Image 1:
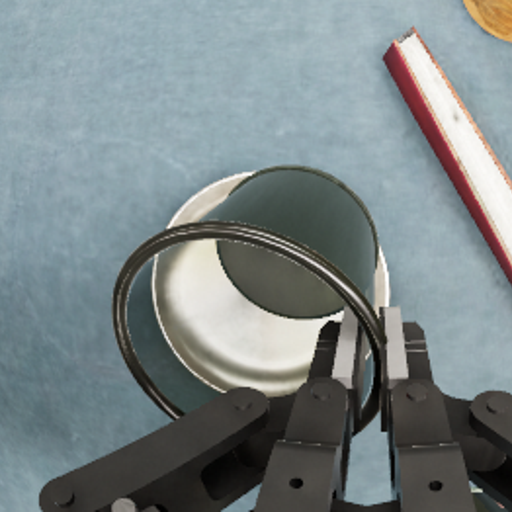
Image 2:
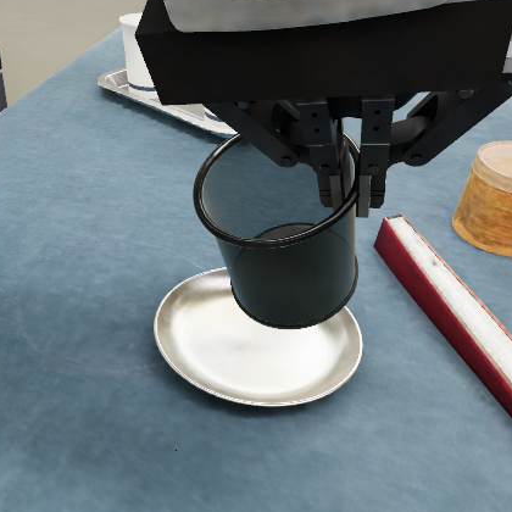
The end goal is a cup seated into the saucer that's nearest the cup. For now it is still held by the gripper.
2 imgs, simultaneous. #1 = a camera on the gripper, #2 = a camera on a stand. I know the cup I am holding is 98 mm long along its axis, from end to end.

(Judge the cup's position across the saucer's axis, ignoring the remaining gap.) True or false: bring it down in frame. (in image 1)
True

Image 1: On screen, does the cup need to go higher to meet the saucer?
No

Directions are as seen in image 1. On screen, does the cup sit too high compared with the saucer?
Yes

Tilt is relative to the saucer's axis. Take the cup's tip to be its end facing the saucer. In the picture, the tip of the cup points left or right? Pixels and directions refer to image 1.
right

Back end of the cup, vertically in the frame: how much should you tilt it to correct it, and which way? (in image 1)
23°, up

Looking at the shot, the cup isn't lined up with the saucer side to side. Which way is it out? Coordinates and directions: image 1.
Right
